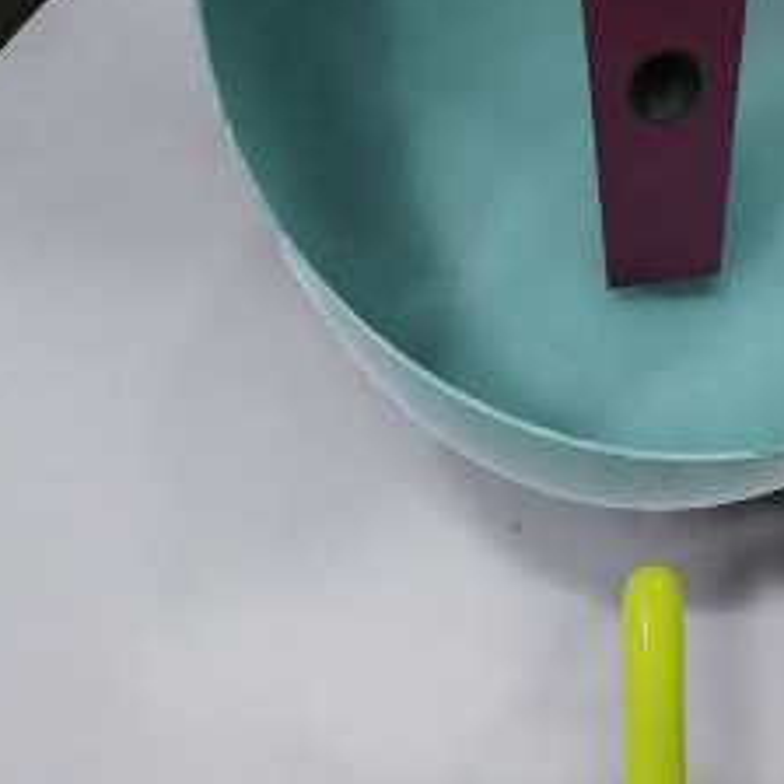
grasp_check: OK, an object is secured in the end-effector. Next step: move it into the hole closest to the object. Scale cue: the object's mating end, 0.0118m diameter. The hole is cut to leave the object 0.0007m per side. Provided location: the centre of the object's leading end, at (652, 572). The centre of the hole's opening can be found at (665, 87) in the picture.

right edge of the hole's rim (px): (701, 80)
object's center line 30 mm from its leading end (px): (654, 725)
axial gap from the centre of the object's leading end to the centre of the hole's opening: 87 mm
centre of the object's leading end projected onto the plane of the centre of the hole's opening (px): (636, 129)
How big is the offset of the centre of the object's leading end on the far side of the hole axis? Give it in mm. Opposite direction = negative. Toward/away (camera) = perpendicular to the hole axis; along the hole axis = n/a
8
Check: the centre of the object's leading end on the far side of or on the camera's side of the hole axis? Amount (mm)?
far side, 8 mm
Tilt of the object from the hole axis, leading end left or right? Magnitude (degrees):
right, 1.0°
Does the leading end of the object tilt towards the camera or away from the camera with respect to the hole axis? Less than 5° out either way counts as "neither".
neither
